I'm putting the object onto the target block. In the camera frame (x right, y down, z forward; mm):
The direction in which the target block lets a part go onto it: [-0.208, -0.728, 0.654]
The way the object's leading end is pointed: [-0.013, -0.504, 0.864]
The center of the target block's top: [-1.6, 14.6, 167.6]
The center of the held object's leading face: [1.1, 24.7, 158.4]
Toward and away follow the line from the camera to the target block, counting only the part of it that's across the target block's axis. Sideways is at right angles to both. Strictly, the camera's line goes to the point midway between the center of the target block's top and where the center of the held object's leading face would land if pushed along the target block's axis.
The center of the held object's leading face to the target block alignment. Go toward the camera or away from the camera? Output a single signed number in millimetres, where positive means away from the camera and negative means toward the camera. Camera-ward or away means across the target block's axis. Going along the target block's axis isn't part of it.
0
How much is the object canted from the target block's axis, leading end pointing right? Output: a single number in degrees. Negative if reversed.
8
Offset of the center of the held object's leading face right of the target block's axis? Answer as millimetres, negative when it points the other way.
0
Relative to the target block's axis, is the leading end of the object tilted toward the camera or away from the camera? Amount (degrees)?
19° away
